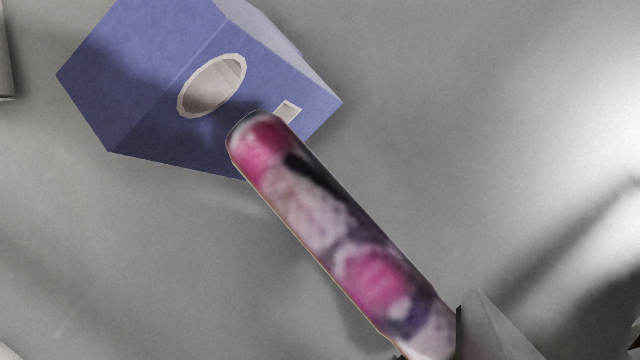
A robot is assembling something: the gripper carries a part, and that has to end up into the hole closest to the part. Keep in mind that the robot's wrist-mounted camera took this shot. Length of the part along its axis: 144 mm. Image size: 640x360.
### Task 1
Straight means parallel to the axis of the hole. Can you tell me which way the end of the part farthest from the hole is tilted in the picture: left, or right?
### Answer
Right
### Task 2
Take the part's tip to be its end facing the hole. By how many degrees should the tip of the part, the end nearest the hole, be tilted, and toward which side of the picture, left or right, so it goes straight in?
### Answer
2° to the right
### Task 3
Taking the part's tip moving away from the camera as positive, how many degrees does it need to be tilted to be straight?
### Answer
7°
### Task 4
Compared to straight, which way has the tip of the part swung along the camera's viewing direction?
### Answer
Toward the camera
